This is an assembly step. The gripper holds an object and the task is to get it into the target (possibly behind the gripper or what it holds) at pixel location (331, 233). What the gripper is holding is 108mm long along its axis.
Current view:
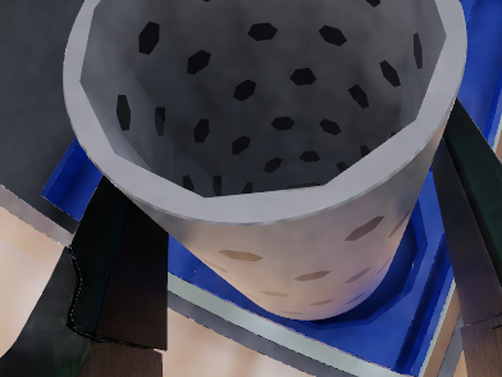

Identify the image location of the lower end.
[307, 233]

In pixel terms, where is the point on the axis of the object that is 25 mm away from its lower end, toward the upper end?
[301, 209]

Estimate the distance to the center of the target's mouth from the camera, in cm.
17.3 cm

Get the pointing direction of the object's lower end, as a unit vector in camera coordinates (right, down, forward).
[0.03, 0.51, 0.86]

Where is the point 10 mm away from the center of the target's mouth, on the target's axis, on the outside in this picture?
[332, 225]

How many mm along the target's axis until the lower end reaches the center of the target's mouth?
7.0 mm

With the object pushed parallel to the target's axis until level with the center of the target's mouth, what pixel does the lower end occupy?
[307, 238]

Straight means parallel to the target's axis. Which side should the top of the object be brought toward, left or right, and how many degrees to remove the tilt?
Right, 4.4°

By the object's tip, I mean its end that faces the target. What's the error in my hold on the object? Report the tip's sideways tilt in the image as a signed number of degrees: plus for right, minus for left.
4.4°

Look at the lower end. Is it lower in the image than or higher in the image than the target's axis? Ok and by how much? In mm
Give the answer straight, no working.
2.0 mm lower

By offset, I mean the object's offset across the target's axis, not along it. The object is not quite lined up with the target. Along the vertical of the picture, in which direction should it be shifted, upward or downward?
Upward

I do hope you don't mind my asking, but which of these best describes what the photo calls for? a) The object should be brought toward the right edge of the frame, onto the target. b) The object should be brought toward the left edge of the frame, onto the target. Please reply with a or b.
a

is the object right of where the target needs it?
no
